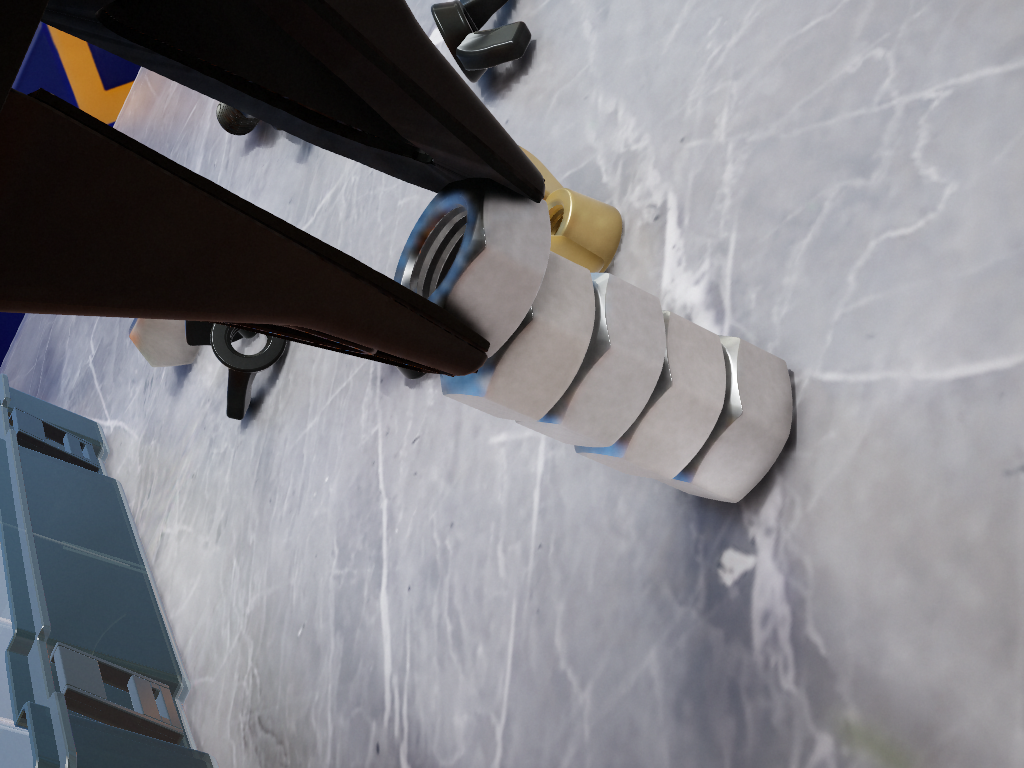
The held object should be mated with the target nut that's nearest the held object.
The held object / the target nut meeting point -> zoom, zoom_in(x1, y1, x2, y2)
zoom_in(340, 40, 700, 400)
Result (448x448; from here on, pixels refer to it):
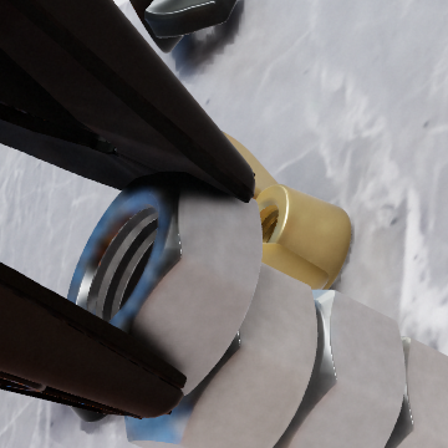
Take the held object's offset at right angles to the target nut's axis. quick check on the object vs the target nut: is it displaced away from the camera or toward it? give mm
toward the camera, 6 mm
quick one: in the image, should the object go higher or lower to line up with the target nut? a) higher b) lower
b
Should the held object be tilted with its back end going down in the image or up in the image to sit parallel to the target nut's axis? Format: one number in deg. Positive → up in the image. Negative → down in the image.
0
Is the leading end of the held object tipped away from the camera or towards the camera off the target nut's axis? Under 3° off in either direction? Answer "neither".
neither
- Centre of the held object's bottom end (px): (204, 304)
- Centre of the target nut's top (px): (175, 343)
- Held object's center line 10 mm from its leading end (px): (129, 268)
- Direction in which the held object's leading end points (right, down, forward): [0.82, 0.37, 0.44]
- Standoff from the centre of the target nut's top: 1 mm
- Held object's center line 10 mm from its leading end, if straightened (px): (129, 268)
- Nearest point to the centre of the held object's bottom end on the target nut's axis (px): (165, 339)
